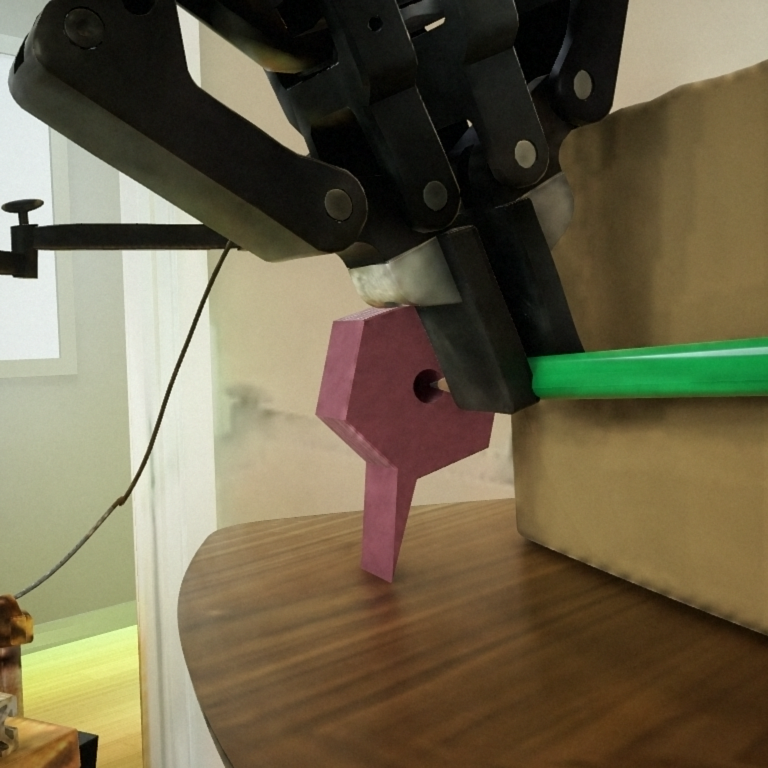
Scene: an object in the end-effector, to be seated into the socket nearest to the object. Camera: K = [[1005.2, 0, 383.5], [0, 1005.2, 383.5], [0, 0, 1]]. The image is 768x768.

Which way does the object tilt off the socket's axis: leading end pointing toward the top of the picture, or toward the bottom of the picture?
down

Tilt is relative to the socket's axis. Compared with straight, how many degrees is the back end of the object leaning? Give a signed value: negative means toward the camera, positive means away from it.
-2°

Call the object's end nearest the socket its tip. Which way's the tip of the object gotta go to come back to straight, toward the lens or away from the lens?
Toward
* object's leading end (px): [430, 385]
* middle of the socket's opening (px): [428, 386]
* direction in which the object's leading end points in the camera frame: [-0.43, 0.03, 0.90]
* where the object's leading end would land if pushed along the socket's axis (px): [427, 384]
